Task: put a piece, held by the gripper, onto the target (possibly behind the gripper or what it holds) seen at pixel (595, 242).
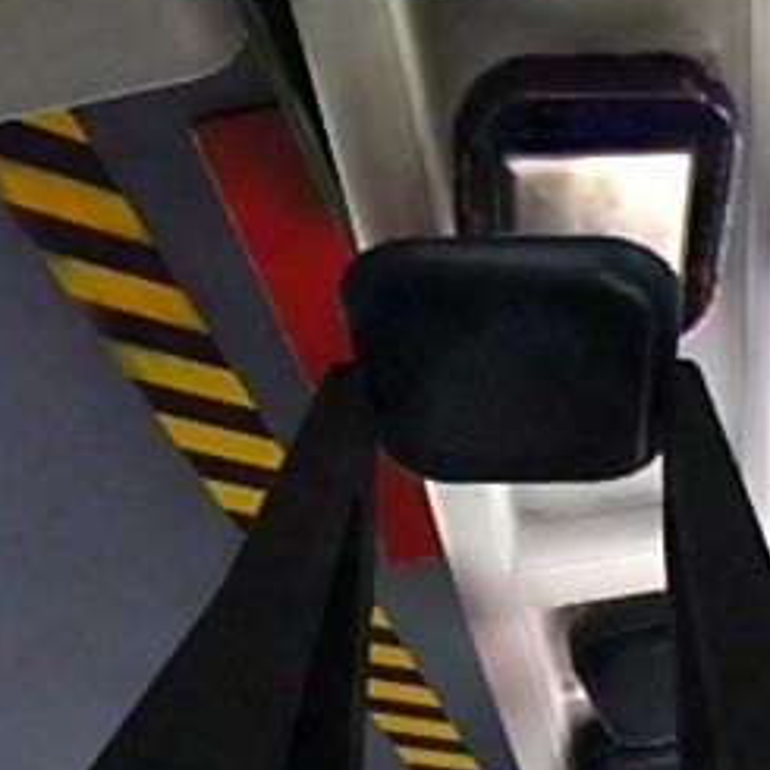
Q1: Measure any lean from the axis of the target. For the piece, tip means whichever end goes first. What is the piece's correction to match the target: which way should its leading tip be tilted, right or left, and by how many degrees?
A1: Left, 7 degrees
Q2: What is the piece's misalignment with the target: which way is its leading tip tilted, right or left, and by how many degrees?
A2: Right, 7 degrees
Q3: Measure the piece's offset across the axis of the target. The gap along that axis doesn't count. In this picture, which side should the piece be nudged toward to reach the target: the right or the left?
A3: It should be nudged toward the right.
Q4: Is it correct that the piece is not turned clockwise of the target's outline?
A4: Yes
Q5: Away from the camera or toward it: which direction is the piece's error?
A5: Toward the camera.
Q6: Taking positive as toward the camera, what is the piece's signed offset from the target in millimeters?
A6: +3.7 mm
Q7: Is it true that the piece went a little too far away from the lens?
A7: No
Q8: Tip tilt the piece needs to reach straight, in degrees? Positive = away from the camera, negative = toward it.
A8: +7°
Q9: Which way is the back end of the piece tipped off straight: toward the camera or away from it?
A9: The back end is tipped away from the camera.
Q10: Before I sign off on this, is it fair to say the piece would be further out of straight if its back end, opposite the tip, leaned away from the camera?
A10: Yes
